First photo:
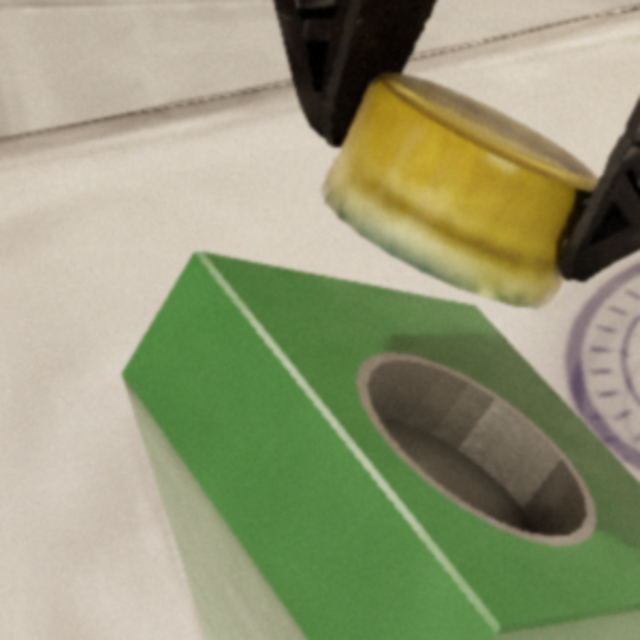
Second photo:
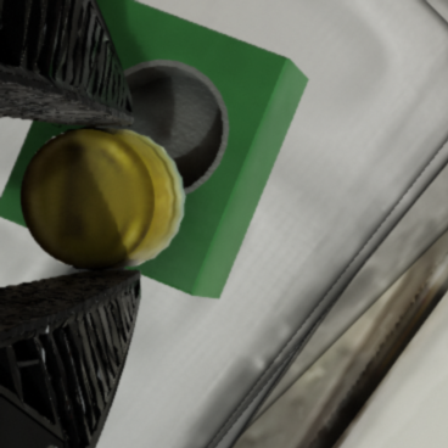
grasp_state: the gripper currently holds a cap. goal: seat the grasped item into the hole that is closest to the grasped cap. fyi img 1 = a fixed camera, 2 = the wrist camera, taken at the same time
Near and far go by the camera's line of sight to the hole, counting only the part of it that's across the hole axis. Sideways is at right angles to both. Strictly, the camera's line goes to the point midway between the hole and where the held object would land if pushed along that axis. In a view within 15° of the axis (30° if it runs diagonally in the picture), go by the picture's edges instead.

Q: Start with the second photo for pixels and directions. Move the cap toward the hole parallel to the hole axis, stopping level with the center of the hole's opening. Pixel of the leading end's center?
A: x=147, y=208
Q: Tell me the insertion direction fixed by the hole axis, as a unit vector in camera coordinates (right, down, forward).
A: [0.08, 0.08, 0.99]
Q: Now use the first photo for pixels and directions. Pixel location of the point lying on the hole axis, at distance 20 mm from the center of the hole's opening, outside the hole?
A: x=584, y=304
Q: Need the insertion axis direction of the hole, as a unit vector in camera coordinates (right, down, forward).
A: [-0.57, 0.75, 0.34]
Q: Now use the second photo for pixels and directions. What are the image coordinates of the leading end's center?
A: x=117, y=198
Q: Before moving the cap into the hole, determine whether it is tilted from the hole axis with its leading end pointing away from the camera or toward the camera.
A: Away
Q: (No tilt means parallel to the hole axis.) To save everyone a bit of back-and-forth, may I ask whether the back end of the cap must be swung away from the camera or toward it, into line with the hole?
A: Away
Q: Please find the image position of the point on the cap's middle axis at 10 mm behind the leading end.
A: x=95, y=198
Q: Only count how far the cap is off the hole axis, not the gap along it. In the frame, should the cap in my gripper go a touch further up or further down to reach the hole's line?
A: up
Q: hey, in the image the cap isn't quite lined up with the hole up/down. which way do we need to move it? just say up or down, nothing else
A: up
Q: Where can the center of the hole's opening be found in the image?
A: x=158, y=130
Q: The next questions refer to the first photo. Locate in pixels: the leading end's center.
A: x=441, y=242
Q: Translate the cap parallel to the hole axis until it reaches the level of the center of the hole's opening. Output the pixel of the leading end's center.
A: x=372, y=344
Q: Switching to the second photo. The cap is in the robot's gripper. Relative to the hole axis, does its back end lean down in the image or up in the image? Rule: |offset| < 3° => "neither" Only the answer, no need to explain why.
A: Down
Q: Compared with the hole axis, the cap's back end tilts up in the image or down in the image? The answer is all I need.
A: Down
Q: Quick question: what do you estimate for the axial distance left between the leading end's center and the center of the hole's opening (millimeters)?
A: 15
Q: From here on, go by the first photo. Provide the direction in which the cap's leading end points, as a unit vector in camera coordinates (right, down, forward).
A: [-0.45, 0.83, 0.33]
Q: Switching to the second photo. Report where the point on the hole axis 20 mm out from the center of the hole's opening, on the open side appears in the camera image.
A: x=119, y=108
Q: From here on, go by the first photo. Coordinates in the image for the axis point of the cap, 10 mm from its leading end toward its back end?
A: x=480, y=160
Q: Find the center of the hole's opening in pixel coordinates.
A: x=480, y=444
